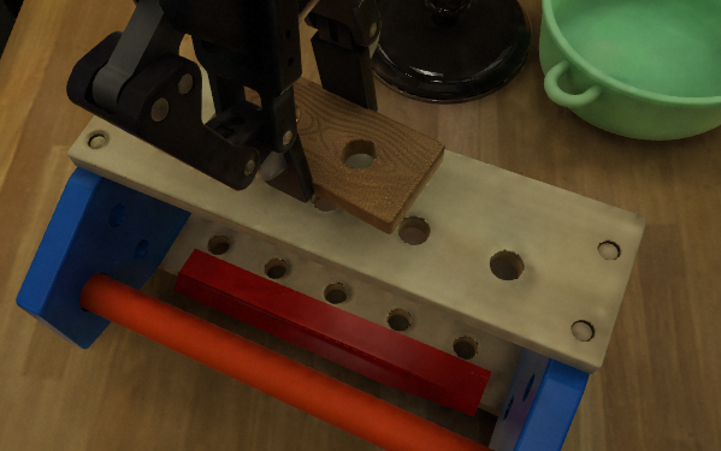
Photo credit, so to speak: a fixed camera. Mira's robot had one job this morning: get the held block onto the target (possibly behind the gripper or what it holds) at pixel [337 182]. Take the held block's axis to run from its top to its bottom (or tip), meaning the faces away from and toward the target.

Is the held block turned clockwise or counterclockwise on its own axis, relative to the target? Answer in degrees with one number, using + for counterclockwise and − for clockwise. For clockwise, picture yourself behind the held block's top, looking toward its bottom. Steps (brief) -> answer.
Across its bottom, its midline runs from [238, 105] to [418, 197]
Matched to the target, that would run from [229, 117] to [426, 182]
So it's rolled about 9° clockwise
Answer: -9

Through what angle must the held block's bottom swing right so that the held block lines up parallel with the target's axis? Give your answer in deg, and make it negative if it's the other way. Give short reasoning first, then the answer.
Bottom at [323, 148]
10 mm back along its center line: [321, 134]
If it were straight, that would be at [322, 134]
The difference has a component of 1.2 px left
At about 2.53 px/mm, that's 1.2 / 2.53 = 0.5 mm
Its top leans asin(0.5 / 10) = 3° that way, so its bottom points right
Answer: -3

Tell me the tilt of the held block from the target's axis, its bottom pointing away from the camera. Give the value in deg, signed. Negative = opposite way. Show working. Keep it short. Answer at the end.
If it were straight, the held block would be seen about 35° from end-on
It's seen about 35° from end-on
Its top leans 35 - 35 = 0°
Answer: 0

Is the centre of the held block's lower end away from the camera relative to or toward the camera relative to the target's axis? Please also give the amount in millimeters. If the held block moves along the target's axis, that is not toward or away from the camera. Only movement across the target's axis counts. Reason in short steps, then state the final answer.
Bottom at [323, 148], target at [337, 182]
Gap along the axis ≈ 23.1 mm
Pushed straight on, it lands at [326, 179]
Its miss has a component of 4.5 px away from the camera
Scale that way ≈ 1.93 px/mm
Offset = 4.5 / 1.93 = 2.3 mm
Answer: Away, 2.3 mm
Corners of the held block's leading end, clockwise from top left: [265, 73], [444, 159], [390, 236], [210, 139]
